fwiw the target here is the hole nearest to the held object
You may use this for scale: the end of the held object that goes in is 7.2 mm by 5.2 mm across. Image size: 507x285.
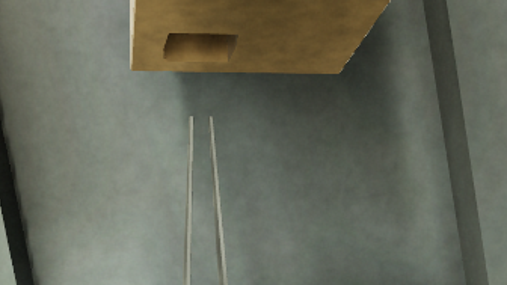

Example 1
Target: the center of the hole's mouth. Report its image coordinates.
(199, 48)
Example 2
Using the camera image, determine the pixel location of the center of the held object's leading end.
(201, 117)
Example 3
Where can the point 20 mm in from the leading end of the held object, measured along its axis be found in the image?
(203, 245)
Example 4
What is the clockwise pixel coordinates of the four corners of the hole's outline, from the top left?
(165, 32), (240, 34), (230, 62), (161, 61)
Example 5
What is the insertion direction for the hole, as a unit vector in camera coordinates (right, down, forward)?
[-0.02, -0.96, 0.27]
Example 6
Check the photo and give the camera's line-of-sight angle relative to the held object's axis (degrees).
75°
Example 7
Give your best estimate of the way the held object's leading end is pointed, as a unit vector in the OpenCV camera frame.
[-0.01, -0.99, 0.15]
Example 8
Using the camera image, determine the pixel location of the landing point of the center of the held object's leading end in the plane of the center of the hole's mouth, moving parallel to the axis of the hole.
(198, 43)
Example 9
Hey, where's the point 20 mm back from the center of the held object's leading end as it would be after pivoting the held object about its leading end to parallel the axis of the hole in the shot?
(205, 242)
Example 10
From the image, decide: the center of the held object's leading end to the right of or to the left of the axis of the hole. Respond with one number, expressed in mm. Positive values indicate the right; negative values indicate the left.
-0.2
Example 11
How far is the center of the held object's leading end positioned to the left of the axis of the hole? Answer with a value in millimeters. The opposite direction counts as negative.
0.2
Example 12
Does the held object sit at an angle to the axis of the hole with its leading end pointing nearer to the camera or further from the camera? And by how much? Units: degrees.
Nearer, 7°
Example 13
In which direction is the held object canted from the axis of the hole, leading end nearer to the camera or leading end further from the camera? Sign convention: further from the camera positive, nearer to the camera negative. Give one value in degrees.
-7
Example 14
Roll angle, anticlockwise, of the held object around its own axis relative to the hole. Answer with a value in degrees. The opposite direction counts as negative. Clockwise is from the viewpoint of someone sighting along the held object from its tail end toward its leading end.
-1
